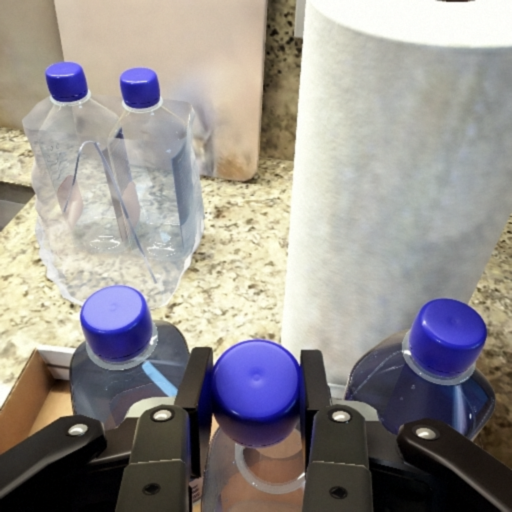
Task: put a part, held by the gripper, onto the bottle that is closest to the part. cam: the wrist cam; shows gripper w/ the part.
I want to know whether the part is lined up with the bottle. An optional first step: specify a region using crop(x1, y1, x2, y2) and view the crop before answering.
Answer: crop(160, 342, 330, 512)
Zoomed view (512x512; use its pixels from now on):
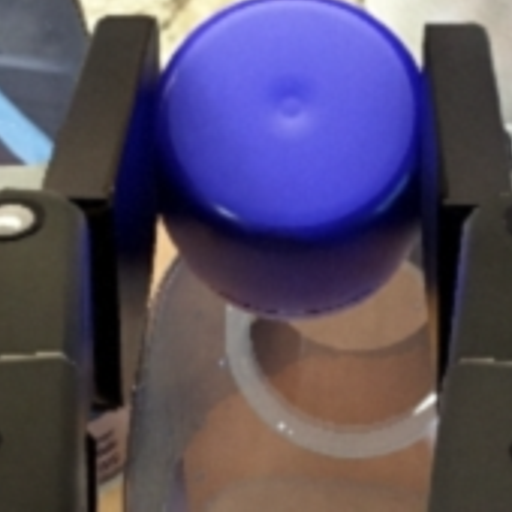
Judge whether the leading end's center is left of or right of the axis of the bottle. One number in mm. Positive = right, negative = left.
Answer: -7.7
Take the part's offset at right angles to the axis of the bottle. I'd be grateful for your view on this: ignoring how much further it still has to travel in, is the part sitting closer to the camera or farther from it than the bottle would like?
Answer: closer
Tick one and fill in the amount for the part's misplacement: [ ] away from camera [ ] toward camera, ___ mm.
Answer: Toward camera, 2.8 mm
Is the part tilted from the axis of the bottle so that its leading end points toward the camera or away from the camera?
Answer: Away
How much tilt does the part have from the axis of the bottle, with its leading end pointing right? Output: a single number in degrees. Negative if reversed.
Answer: +1
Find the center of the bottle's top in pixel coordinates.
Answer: [355, 259]
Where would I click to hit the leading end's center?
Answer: [294, 193]
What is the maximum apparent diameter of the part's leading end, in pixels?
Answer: 258 px
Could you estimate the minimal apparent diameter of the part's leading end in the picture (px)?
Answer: 247 px
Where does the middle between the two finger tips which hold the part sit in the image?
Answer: [293, 99]
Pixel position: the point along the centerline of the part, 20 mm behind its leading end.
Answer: [291, 115]
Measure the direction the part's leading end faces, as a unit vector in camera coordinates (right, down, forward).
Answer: [0.02, 0.64, 0.77]
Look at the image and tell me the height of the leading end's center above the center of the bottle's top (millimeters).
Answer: 20.4 mm
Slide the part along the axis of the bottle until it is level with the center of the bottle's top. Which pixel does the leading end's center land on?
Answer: [292, 277]
